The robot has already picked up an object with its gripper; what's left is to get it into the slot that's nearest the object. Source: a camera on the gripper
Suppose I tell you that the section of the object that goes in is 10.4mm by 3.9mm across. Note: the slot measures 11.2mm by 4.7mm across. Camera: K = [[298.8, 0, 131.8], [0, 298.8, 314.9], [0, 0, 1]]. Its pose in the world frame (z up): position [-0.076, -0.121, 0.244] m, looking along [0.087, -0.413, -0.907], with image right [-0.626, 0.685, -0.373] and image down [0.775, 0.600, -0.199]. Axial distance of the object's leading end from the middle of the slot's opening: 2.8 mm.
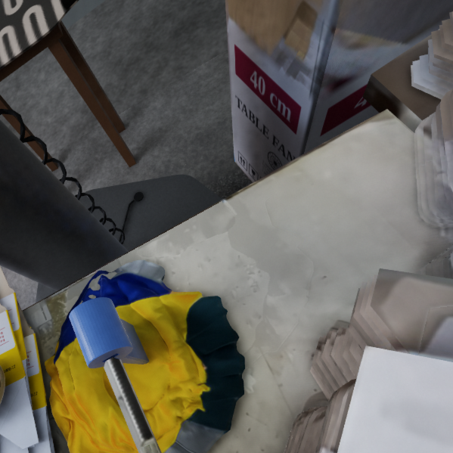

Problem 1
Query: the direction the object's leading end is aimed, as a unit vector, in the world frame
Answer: [-0.38, -0.93, 0.02]
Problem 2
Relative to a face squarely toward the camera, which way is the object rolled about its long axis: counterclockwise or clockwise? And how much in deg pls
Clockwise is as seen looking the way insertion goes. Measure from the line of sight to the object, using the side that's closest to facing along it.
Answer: 23° counterclockwise
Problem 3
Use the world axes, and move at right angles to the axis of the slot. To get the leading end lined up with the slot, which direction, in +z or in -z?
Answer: -z
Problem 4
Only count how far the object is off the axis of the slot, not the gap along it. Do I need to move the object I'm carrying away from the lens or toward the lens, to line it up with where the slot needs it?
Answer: I need to move it away from the lens.
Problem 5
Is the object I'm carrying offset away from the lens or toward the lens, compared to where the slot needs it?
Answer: It's offset toward the lens.
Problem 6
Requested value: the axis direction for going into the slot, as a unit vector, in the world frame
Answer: [-0.38, -0.92, 0.00]
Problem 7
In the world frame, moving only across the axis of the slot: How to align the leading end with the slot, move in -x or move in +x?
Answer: +x
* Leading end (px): [110, 359]
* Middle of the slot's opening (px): [110, 357]
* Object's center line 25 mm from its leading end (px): [127, 399]
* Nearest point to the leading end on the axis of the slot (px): [112, 361]
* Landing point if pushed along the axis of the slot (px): [108, 355]
